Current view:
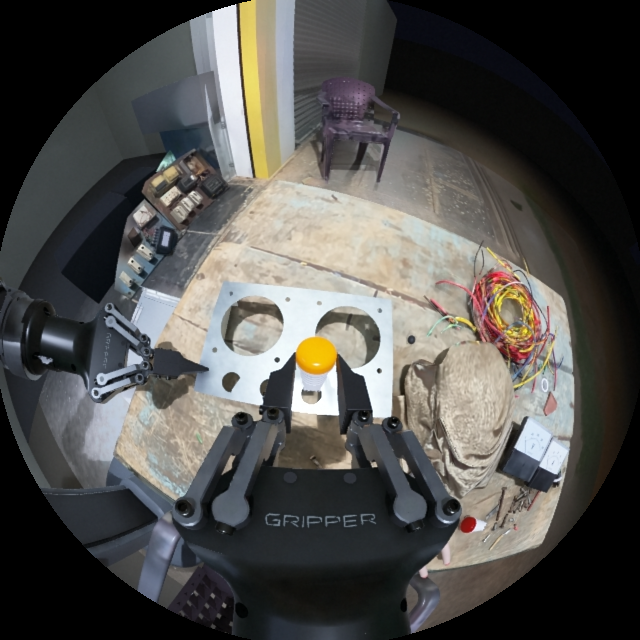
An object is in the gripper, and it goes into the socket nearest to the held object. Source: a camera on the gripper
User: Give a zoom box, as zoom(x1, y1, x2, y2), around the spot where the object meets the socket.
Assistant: zoom(270, 330, 370, 430)
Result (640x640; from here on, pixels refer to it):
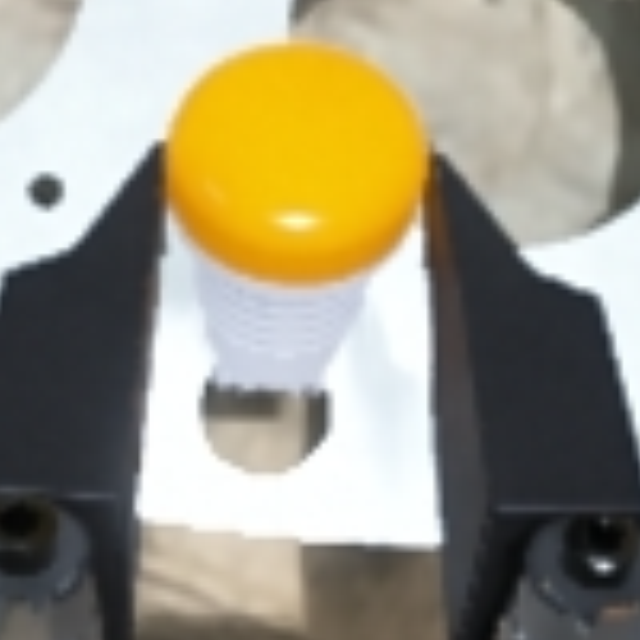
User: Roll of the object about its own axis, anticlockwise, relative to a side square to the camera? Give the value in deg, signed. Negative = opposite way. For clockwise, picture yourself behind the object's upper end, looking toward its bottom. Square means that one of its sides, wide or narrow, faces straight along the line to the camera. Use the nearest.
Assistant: 5
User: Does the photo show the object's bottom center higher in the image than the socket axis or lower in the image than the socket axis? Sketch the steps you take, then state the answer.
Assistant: Bottom at (270, 359), socket at (264, 412)
Gap along the axis ≈ 35.1 mm
Pushed straight in, it lands at (265, 386)
Its miss has a component of 25.9 px toward the top of the picture
Scale that way ≈ 6.44 px/mm
Offset = 25.9 / 6.44 = 4.0 mm
Answer: Higher
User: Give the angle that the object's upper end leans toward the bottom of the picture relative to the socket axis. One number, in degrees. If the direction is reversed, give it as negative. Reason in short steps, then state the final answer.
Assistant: Bottom at (270, 359)
50 mm back along its center line: (300, 124)
If it were straight, that would be at (282, 295)
The difference has a component of 178.6 px toward the top of the picture
At about 9.87 px/mm, that's 178.6 / 9.87 = 18.1 mm
Its upper end leans asin(18.1 / 50) = 21° that way, so its bottom points toward the bottom of the picture
Answer: -21
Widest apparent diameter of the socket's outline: 142 px
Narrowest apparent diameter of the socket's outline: 138 px
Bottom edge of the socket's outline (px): (263, 482)
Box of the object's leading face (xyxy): [215, 317, 324, 400]
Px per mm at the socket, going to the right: 6.6
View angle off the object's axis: 28°
